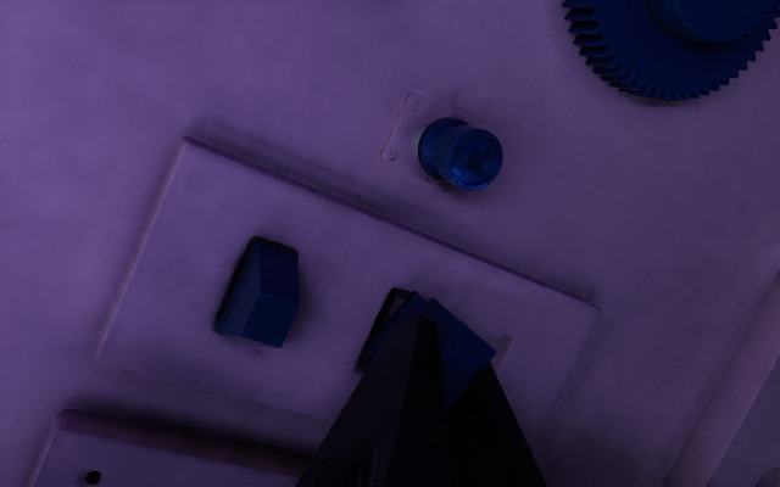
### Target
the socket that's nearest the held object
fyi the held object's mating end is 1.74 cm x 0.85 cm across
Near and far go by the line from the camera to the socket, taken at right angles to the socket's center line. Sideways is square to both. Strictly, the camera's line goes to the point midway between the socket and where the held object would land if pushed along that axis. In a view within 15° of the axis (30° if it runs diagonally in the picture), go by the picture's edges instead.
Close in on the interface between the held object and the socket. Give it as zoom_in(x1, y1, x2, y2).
zoom_in(320, 240, 490, 410)
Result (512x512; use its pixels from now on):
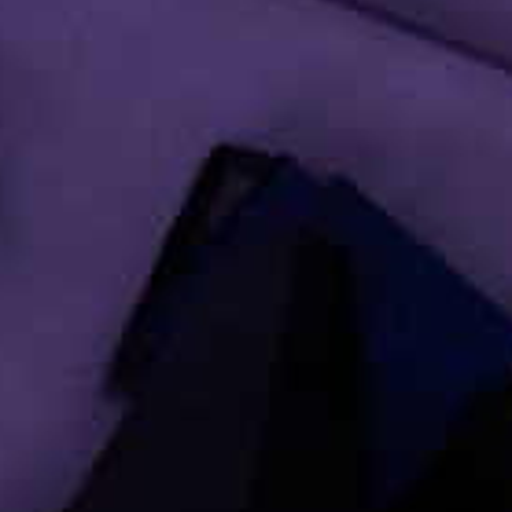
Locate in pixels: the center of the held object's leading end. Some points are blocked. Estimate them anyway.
(247, 265)
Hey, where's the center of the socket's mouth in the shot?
(230, 291)
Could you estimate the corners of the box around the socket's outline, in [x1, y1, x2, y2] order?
[135, 177, 312, 398]
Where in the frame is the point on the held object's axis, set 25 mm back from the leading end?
(380, 407)
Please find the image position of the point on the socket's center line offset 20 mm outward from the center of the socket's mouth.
(331, 405)
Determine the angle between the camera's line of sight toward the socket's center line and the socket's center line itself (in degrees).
33°
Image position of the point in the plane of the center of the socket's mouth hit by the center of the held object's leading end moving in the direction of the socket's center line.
(234, 252)
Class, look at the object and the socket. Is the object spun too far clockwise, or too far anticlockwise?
clockwise
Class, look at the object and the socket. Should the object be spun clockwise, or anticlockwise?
anticlockwise
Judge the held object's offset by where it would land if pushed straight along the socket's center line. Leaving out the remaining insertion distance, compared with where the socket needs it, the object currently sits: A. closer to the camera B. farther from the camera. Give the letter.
A
